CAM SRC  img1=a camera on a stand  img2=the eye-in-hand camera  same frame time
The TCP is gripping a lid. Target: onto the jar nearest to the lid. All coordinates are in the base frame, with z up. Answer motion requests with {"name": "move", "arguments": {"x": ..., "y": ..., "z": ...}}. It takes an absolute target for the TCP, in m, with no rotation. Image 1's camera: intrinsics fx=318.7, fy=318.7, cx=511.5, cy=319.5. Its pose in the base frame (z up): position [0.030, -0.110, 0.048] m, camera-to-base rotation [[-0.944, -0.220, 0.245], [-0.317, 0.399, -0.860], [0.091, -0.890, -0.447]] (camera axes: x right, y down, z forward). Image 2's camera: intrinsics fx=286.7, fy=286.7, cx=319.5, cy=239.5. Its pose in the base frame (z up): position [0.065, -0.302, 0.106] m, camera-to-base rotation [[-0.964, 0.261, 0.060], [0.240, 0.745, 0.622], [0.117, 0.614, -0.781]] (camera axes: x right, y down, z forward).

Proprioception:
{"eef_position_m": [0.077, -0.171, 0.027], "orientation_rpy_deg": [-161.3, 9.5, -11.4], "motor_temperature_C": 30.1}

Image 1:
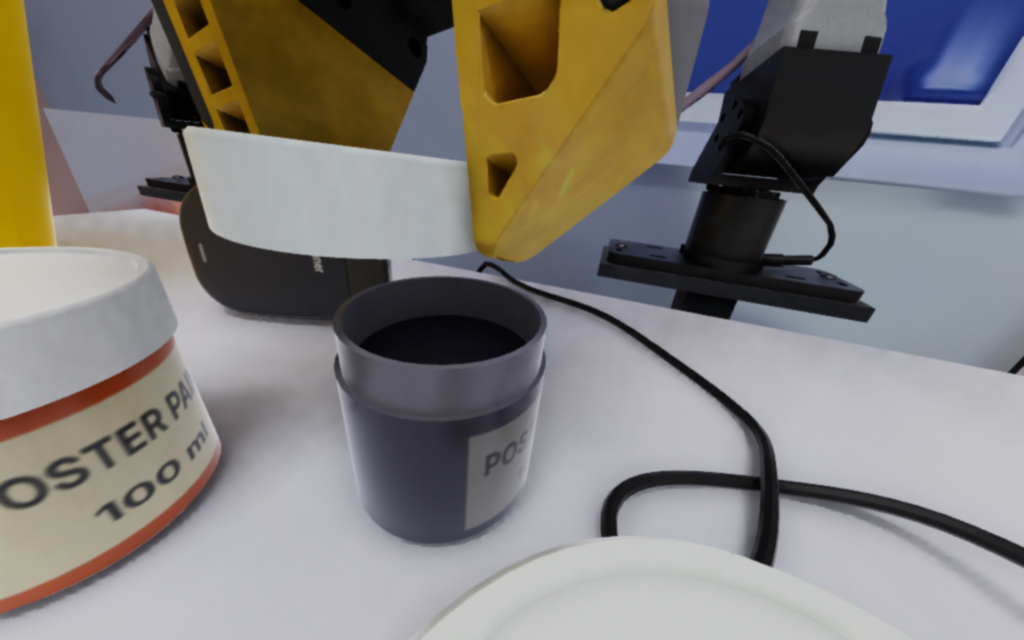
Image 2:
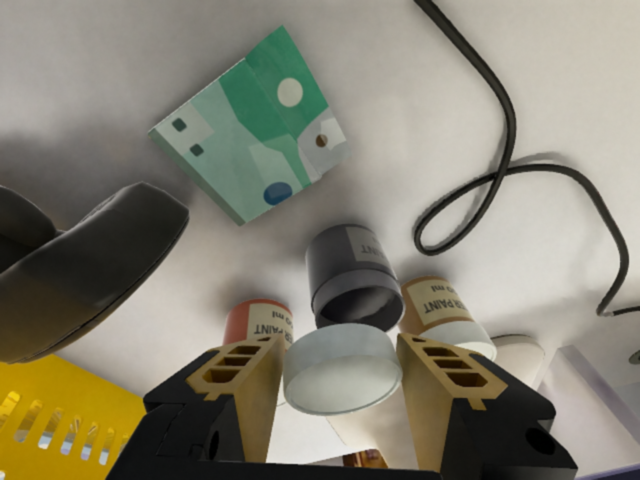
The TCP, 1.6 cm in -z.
{"name": "move", "arguments": {"x": 0.077, "y": -0.171, "z": 0.011}}
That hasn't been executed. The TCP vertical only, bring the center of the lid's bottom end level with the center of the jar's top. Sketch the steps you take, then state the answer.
Now at [0.077, -0.171, 0.027]
Move by [0.000, 0.000, -0.018]
x: 0.077 + 0.000 = 0.077
y: -0.171 + 0.000 = -0.171
z: 0.027 - 0.018 = 0.009
Final answer: {"name": "move", "arguments": {"x": 0.077, "y": -0.171, "z": 0.009}}
